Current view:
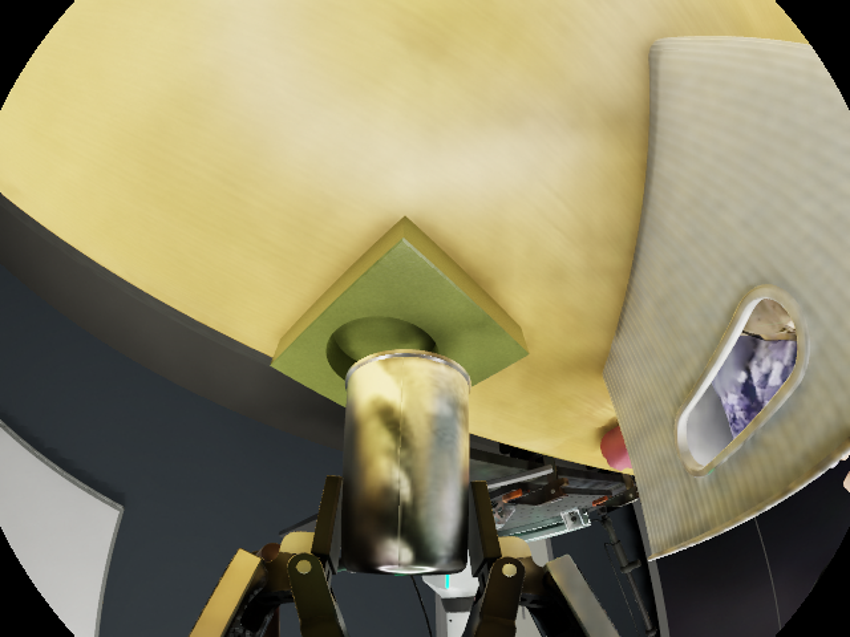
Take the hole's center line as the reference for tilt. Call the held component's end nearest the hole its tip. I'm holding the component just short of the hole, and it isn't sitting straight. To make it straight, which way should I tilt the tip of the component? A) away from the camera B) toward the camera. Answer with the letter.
A
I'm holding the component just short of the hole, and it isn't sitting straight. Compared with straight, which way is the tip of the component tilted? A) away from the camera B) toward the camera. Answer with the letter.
B
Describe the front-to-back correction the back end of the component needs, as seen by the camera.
Leaning toward the camera
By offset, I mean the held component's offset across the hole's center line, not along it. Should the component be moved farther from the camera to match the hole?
Yes
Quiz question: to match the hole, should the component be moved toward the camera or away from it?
Away from it
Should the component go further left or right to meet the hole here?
left
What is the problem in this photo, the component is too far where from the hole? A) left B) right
B
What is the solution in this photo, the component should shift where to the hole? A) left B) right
A
